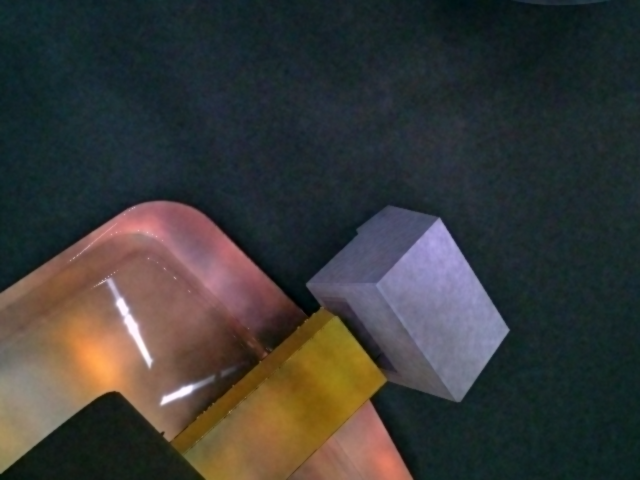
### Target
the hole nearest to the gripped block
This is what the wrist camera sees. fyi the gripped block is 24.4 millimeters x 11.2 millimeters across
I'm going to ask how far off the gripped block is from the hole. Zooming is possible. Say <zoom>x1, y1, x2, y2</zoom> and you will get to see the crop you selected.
<zoom>160, 200, 440, 480</zoom>
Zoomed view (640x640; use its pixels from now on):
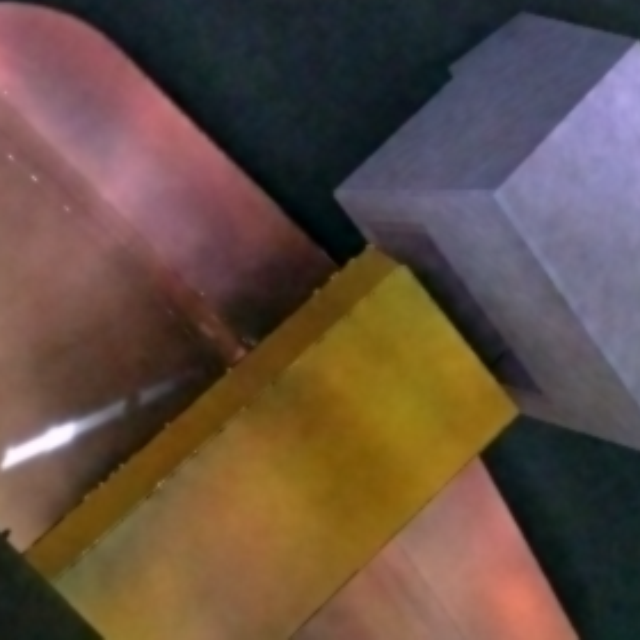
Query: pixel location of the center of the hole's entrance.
(456, 310)
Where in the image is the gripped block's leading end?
(444, 325)
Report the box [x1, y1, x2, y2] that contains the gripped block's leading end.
[370, 241, 521, 413]
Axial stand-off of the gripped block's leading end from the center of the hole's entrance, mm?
3 mm
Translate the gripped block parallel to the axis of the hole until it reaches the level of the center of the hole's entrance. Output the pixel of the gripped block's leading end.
(461, 306)
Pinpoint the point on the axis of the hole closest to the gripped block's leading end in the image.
(439, 329)
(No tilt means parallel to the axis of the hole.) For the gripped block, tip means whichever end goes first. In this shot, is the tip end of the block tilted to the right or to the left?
It's tilted to the right.
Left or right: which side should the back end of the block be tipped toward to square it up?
Right
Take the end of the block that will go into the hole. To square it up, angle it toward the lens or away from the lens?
Away from the lens
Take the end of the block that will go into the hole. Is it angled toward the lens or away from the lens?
Toward the lens
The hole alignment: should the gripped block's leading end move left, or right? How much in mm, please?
0 mm
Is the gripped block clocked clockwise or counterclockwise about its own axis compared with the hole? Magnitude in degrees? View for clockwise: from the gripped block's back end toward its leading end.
1° clockwise
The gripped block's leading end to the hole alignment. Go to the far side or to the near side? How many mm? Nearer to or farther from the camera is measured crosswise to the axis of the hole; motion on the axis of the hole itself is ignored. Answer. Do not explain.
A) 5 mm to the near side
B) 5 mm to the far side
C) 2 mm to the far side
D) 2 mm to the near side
C
